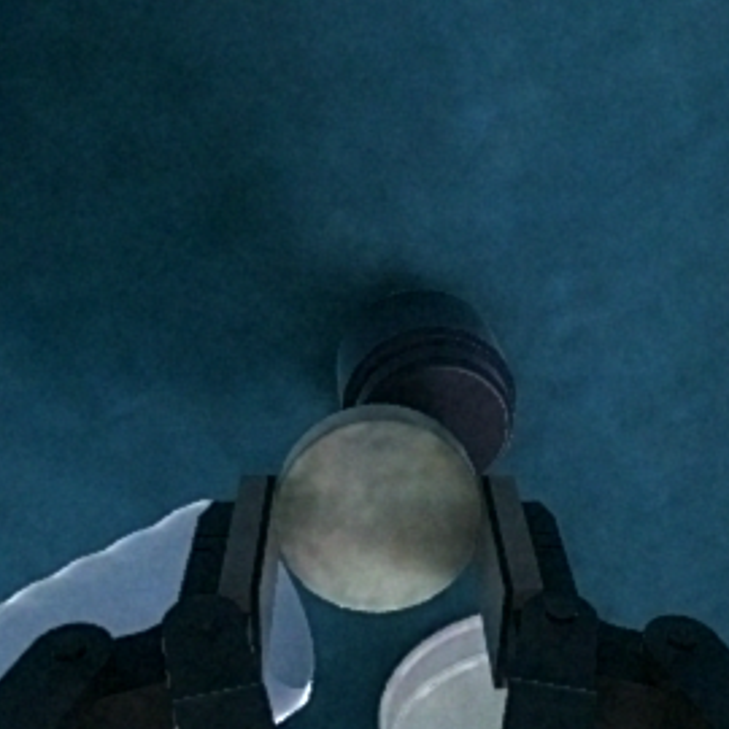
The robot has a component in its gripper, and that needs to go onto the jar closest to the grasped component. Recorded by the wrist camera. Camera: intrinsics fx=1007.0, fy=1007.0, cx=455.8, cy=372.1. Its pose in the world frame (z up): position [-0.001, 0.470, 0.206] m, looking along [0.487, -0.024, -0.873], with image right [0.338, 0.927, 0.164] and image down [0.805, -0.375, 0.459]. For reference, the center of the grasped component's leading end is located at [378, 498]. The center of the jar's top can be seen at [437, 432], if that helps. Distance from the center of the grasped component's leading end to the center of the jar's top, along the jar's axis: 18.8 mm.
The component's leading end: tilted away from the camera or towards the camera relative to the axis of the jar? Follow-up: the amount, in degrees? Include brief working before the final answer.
Leading end at [378, 498]
10 mm back along its center line: [379, 518]
If it were straight, that would be at [383, 527]
The difference has a component of 9.0 px towards the camera
At about 4.25 px/mm, that's 9.0 / 4.25 = 2.1 mm
Its back end leans asin(2.1 / 10) = 12° that way, so its leading end points away from the camera
So: away, 12°
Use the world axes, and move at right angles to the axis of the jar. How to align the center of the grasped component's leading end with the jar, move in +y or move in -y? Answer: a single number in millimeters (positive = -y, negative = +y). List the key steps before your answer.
Move right ≈ 15.1 mm, along [0.18, 0.98, 0.00]
Move away from the camera ≈ -0.2 mm, along [0.98, -0.18, 0.00]
y: 15.1 × 0.98 + -0.2 × -0.18 = 14.8 mm
So: -14.8
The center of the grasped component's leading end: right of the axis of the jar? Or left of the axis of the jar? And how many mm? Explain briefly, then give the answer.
Leading end at [378, 498], jar at [437, 432]
Gap along the axis ≈ 18.8 mm
Pushed straight on, it lands at [369, 448]
Its miss has a component of 69.6 px left
Scale that way ≈ 4.62 px/mm
Offset = 69.6 / 4.62 = 15.1 mm
So: left, 15.1 mm
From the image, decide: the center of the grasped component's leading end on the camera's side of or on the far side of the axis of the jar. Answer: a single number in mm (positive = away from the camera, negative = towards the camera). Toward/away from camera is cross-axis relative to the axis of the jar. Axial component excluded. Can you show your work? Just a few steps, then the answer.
Leading end at [378, 498], jar at [437, 432]
Gap along the axis ≈ 18.8 mm
Pushed straight on, it lands at [369, 448]
Its miss has a component of 0.7 px away from the camera
Scale that way ≈ 3.91 px/mm
Offset = 0.7 / 3.91 = 0.2 mm
So: 0.2
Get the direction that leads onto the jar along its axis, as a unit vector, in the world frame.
[0.00, 0.00, -1.00]
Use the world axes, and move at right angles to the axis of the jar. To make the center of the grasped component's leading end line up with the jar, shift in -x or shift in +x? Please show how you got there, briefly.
Move right ≈ 15.1 mm, along [0.18, 0.98, 0.00]
Move away from the camera ≈ -0.2 mm, along [0.98, -0.18, 0.00]
x: 15.1 × 0.18 + -0.2 × 0.98 = 2.5 mm
So: +x
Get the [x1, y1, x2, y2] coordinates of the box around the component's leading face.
[277, 403, 476, 587]
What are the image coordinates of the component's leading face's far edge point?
[398, 585]
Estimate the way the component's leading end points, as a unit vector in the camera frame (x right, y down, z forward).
[-0.09, -0.27, 0.96]
